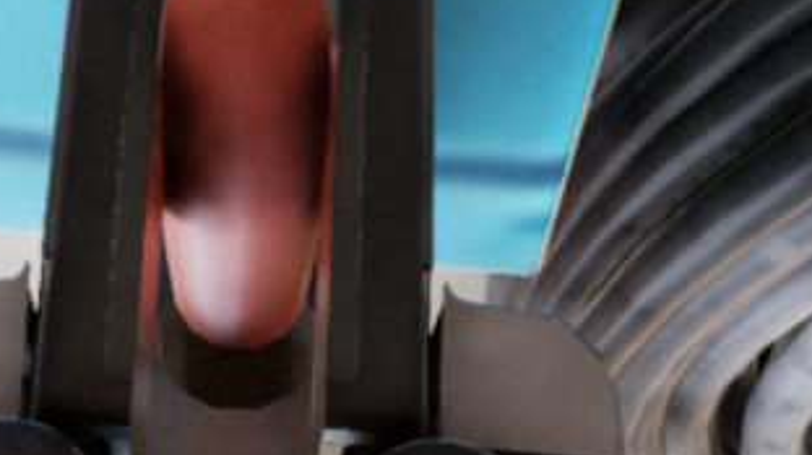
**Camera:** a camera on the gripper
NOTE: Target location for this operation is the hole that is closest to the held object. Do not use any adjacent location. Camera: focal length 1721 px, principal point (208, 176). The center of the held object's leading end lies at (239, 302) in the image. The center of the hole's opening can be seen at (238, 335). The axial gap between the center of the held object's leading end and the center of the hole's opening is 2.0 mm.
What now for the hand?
Shift the held object 2.4 mm toward the viewer. Then guide it straight in.
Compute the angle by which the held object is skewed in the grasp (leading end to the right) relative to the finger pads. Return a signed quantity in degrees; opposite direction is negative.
+1
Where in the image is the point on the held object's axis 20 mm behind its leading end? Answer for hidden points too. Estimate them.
(243, 181)
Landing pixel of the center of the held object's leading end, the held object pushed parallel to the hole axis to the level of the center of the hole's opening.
(239, 312)
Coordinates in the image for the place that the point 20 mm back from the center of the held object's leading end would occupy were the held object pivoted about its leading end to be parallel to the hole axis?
(242, 182)
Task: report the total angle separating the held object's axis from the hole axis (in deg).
0
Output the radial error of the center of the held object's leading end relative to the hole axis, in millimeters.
2.4
